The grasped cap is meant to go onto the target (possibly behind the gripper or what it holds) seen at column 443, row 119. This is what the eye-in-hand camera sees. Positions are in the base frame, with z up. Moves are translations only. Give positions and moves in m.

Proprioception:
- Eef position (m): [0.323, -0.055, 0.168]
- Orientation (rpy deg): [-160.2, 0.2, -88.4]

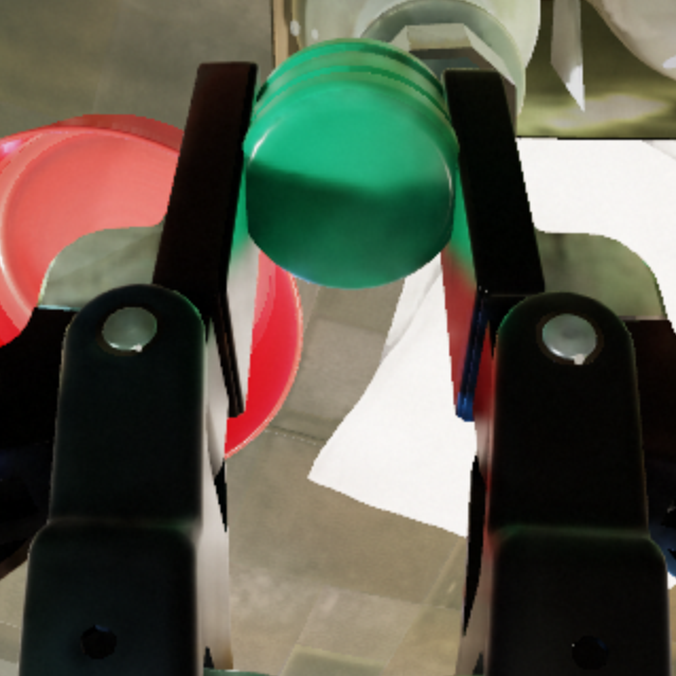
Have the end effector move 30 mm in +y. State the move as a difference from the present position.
[0.000, 0.030, 0.000]

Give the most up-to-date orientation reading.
[-160.2, 0.2, -88.4]
